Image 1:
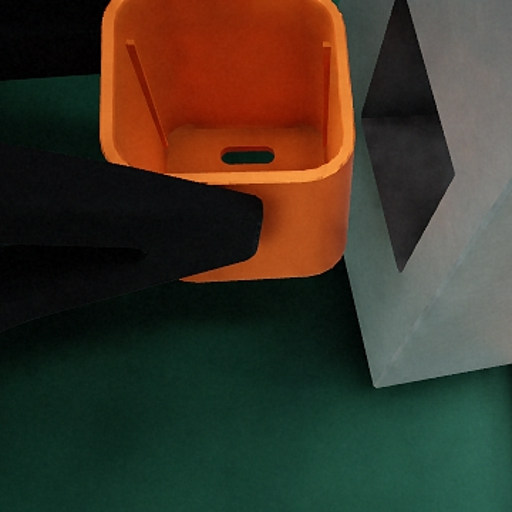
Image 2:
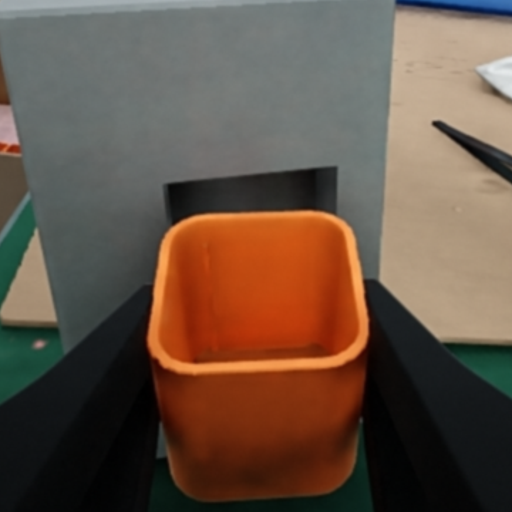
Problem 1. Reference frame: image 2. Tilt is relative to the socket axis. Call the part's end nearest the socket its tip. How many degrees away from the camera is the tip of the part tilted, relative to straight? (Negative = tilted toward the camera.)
-6°

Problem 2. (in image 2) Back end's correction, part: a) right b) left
a
